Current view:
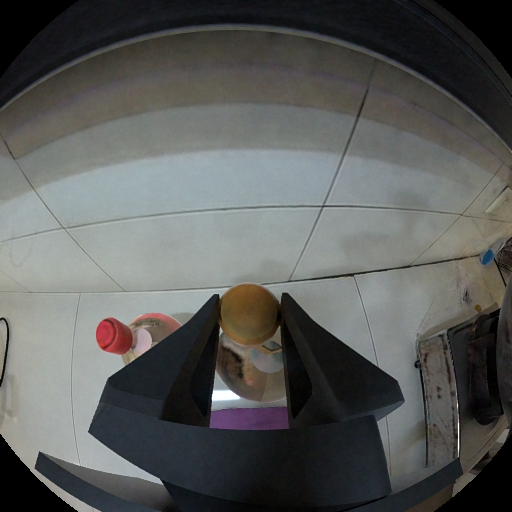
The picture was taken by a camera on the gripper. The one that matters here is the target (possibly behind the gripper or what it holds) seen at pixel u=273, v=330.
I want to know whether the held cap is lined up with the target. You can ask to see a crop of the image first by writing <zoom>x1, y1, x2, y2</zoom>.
<zoom>160, 270, 310, 420</zoom>
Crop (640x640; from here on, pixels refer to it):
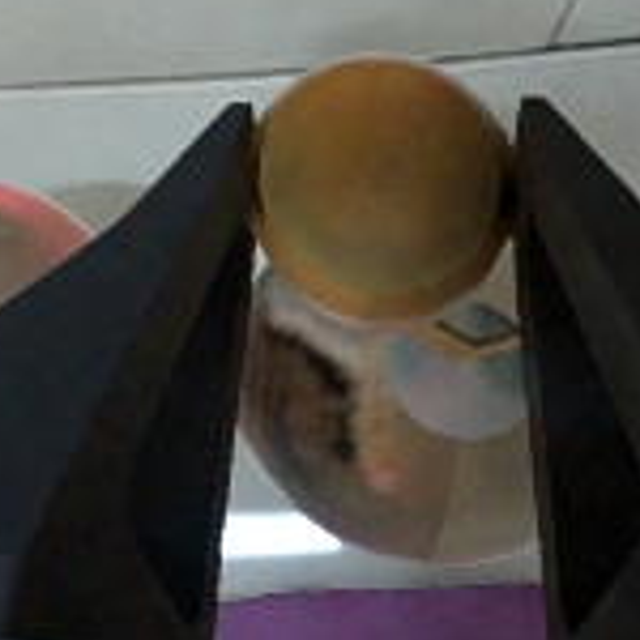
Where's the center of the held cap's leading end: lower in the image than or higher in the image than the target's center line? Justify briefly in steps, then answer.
Leading end at (385, 222), target at (486, 256)
Gap along the axis ≈ 4.1 mm
Pushed straight on, it lands at (384, 228)
Its miss has a component of 27.9 px up in the image
Scale that way ≈ 6.37 px/mm
Offset = 27.9 / 6.37 = 4.4 mm
=> higher
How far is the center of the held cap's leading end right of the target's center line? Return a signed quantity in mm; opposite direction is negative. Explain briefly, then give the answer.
Leading end at (385, 222), target at (486, 256)
Gap along the axis ≈ 4.1 mm
Pushed straight on, it lands at (384, 228)
Its miss has a component of 102.1 px left
Scale that way ≈ 6.61 px/mm
Offset = 102.1 / 6.61 = 15.4 mm
=> -15.4
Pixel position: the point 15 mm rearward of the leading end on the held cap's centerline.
(389, 200)
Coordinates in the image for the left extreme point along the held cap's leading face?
(269, 218)
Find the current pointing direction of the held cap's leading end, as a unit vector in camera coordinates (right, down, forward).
[-0.06, 0.48, 0.88]
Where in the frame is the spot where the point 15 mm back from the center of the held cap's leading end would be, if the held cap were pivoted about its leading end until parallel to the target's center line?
(390, 195)
